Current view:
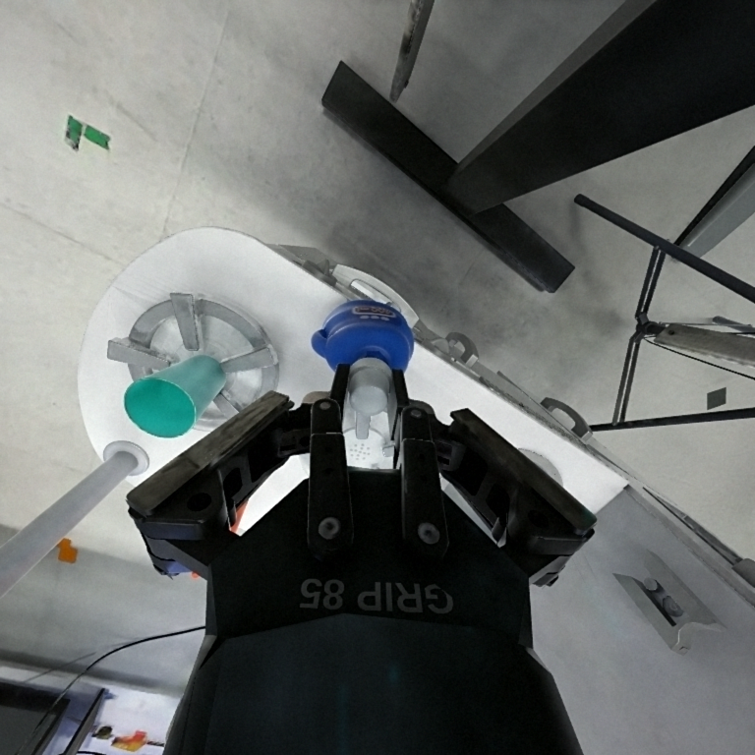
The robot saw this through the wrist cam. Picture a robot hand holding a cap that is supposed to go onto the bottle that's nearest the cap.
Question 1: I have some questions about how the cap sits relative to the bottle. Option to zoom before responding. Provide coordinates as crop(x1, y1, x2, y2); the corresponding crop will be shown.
crop(340, 320, 440, 420)
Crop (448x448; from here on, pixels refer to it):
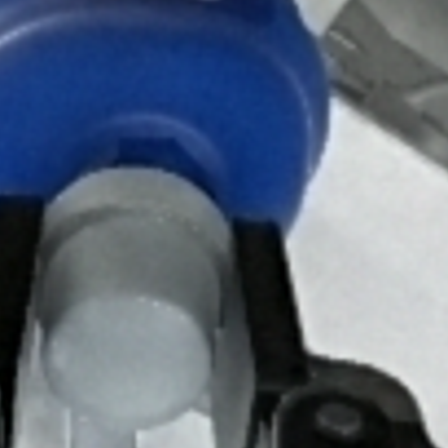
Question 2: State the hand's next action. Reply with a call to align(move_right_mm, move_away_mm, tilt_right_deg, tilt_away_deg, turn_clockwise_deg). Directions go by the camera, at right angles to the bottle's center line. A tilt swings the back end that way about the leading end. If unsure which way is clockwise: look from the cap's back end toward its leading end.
align(1.9, -0.2, 5, -9, 0)
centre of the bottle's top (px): (146,224)
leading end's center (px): (133,253)
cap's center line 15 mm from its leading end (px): (128,322)
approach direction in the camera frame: [-0.05, -0.38, 0.92]
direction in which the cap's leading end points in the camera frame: [0.02, -0.53, 0.85]
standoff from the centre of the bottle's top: 9.1 mm
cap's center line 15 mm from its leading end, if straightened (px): (137,303)
